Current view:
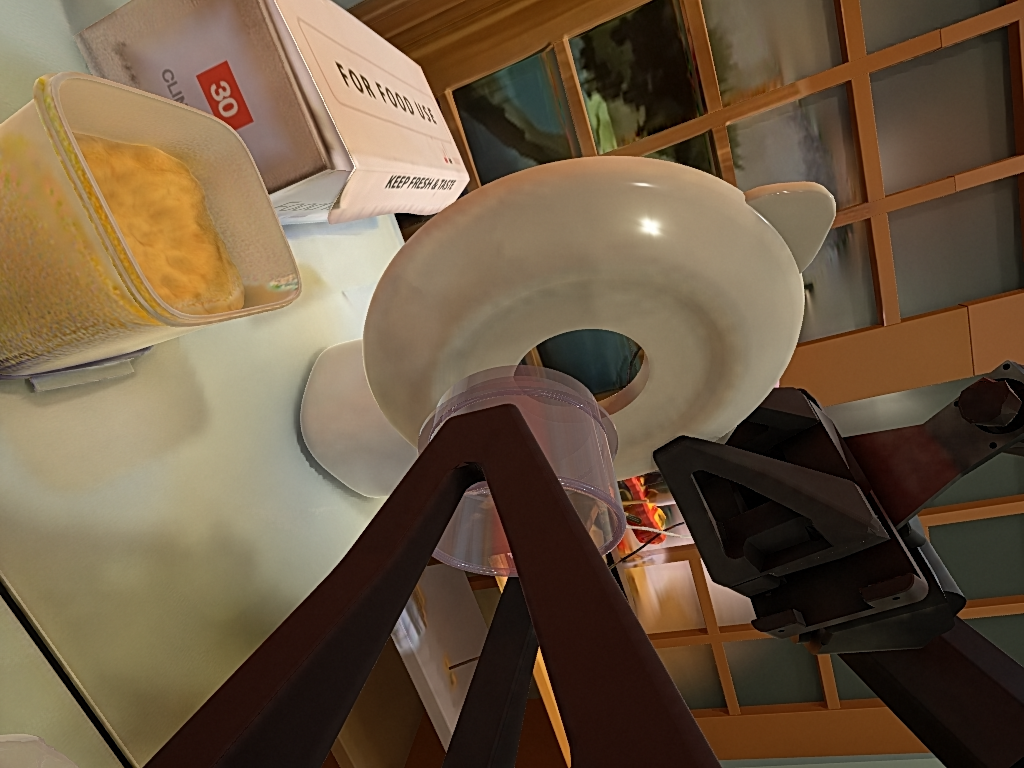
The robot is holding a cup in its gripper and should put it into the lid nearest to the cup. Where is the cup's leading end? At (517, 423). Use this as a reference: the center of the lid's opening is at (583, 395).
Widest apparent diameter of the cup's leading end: 165 px
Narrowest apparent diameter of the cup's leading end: 104 px
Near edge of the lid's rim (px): (575, 276)
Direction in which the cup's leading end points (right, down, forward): [-0.02, -0.73, 0.68]
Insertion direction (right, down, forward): [-0.05, -0.73, 0.68]
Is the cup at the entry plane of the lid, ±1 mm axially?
No
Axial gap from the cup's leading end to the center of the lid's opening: 27.8 mm
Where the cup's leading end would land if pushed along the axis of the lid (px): (511, 345)
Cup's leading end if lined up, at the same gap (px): (598, 469)
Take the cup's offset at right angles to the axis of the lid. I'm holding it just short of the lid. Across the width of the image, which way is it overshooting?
To the left.
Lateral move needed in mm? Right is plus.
19.2 mm
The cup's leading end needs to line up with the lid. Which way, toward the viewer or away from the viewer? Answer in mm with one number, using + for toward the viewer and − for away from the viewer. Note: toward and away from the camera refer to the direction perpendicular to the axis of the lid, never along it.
-25.6
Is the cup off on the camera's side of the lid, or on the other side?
the camera's side
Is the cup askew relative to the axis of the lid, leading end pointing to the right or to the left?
Right
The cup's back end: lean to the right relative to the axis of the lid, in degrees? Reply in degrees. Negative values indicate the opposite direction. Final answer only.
-1.7
